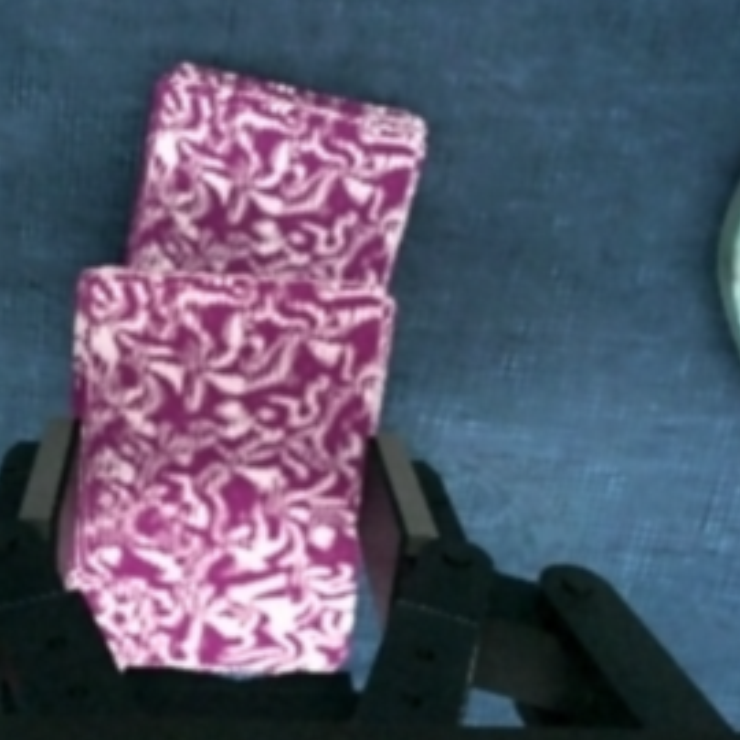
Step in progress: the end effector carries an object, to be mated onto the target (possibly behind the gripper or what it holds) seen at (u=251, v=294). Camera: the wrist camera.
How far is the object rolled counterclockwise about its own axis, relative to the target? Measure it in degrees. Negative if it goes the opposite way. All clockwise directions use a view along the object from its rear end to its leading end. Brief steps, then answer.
Across its leading end, its midline runs from (74, 467) to (360, 479)
Matched to the target, that would run from (76, 451) to (357, 494)
So it's rolled about 7° counterclockwise
So: 7

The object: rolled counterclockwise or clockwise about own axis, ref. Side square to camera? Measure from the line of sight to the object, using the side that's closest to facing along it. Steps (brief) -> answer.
Across its leading end, its midline runs from (74, 467) to (360, 479)
Square to the camera, that would run from (75, 486) to (361, 460)
So it's rolled about 8° clockwise
So: clockwise

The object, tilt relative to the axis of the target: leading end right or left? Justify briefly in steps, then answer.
Leading end at (219, 473)
10 mm back along its center line: (221, 499)
If it were straight, that would be at (216, 500)
The difference has a component of 5.6 px right
At about 5.07 px/mm, that's 5.6 / 5.07 = 1.1 mm
Its rear end leans asin(1.1 / 10) = 6° that way, so its leading end points left
So: left

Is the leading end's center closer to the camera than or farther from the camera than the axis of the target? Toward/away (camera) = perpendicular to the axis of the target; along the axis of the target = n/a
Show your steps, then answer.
Leading end at (219, 473), target at (251, 294)
Gap along the axis ≈ 28.6 mm
Pushed straight on, it lands at (229, 408)
Its miss has a component of 115.6 px farther from the camera
Scale that way ≈ 3.98 px/mm
Offset = 115.6 / 3.98 = 29.0 mm
So: farther
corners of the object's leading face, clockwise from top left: (83, 263), (387, 282), (336, 655), (66, 649)
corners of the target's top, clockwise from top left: (158, 76), (428, 136), (332, 485), (92, 436)
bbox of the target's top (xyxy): [92, 76, 428, 485]
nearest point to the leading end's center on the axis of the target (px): (244, 346)
